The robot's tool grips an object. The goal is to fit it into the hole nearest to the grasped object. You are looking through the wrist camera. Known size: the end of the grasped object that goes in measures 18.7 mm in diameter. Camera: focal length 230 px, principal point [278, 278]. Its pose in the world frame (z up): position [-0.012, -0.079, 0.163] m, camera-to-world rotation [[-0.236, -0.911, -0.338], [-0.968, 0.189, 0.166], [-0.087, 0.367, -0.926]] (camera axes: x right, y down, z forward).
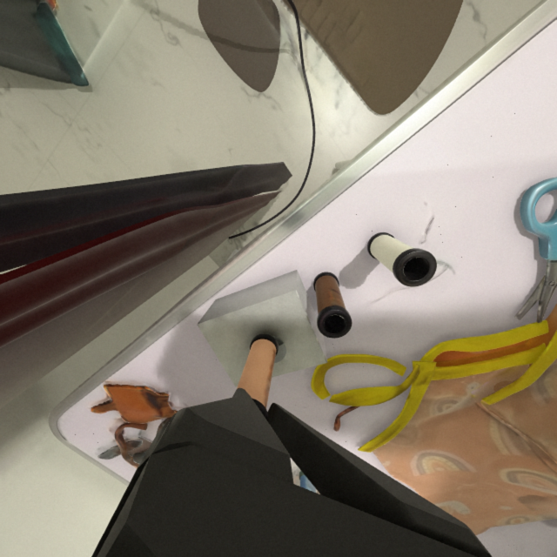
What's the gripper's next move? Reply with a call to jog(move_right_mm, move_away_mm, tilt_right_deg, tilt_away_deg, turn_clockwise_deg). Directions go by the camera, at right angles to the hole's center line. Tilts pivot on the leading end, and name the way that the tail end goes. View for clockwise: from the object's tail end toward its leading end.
jog(3.7, 3.3, 0, 1, 0)

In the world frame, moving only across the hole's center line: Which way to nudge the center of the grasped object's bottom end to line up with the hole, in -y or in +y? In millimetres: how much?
2.0 mm -y

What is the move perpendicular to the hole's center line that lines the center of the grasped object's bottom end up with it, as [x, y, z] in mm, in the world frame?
[-4.5, -2.0, 0.0]

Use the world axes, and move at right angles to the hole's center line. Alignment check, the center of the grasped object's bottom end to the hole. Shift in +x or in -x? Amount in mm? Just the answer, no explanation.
4.5 mm -x

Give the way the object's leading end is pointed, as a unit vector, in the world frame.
[-0.01, 0.01, -1.00]

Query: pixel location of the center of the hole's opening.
[269, 349]

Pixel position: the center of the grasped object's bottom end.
[264, 345]

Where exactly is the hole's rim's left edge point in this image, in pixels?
[252, 346]

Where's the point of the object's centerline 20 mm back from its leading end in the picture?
[260, 366]

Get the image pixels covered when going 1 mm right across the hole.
1.5

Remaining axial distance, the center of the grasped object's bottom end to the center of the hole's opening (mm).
0.4 mm

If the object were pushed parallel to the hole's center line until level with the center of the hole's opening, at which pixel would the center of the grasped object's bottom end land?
[264, 344]
